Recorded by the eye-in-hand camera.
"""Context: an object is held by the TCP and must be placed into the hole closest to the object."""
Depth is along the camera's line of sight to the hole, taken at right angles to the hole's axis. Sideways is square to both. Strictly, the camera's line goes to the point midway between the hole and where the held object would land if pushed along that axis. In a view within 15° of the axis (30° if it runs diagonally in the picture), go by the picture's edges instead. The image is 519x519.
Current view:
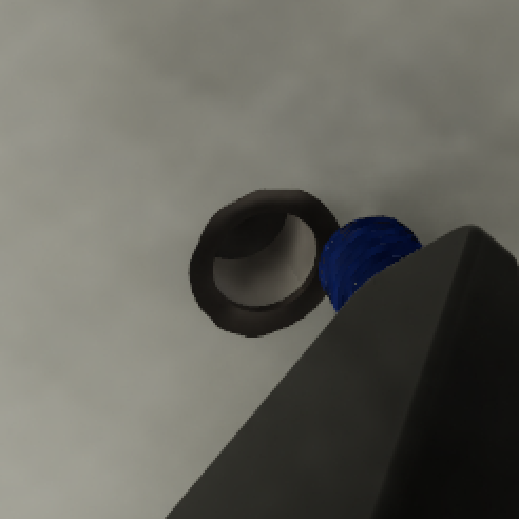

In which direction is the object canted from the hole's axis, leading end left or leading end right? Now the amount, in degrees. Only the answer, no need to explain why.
1° right

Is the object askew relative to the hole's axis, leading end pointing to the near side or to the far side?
far side
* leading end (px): (369, 261)
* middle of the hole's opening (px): (266, 262)
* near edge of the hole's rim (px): (240, 222)
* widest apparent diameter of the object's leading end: 106 px
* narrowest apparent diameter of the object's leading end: 92 px
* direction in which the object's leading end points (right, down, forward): [-0.31, -0.19, 0.93]
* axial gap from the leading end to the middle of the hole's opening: 5.4 mm
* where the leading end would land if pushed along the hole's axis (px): (348, 231)
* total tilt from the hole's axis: 6°
